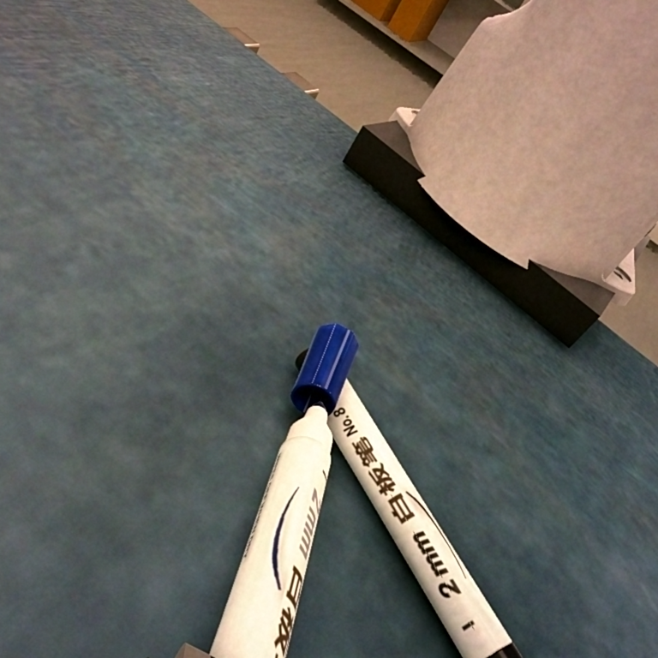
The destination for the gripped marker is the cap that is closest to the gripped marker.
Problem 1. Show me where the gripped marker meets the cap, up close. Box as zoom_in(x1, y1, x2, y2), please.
zoom_in(250, 360, 380, 490)
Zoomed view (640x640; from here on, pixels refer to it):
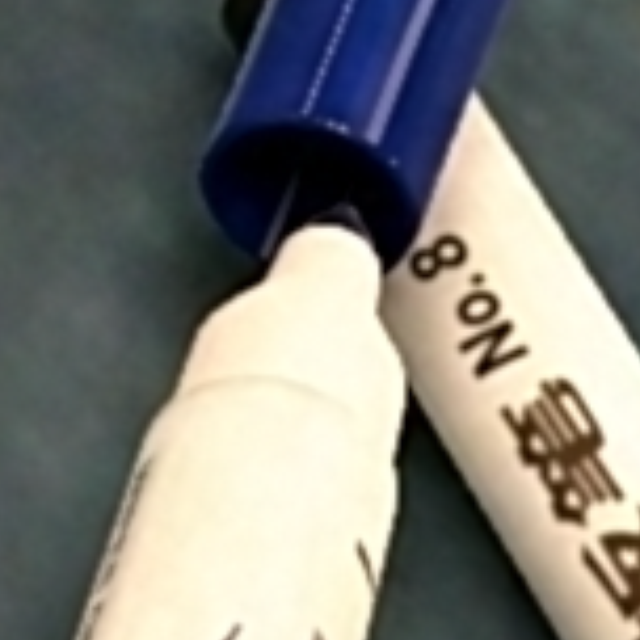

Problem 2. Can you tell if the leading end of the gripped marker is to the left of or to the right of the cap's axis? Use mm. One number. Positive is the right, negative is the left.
2.4

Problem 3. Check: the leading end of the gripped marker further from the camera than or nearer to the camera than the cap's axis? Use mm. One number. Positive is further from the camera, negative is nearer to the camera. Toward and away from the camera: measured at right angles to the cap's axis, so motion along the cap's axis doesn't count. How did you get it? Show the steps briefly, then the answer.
Leading end at (343, 214), cap at (308, 203)
Gap along the axis ≈ 2.5 mm
Pushed straight in, it lands at (354, 187)
Its miss has a component of 31.3 px nearer to the camera
Scale that way ≈ 10.74 px/mm
Offset = 31.3 / 10.74 = 2.9 mm
=> -2.9

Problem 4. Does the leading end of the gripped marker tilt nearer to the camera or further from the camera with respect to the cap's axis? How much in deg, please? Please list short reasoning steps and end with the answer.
Leading end at (343, 214)
30 mm back along its center line: (256, 521)
If it were straight, that would be at (205, 581)
The difference has a component of 65.6 px nearer to the camera
At about 11.01 px/mm, that's 65.6 / 11.01 = 6.0 mm
Its rear end leans asin(6.0 / 30) = 12° that way, so its leading end points further from the camera
=> 12° further

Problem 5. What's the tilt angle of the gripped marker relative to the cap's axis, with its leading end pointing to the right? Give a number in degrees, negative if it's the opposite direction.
-3

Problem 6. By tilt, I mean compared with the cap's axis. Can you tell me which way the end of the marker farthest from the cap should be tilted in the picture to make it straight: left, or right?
Left
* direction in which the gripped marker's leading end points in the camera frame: [0.15, -0.47, 0.87]
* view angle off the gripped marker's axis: 36°
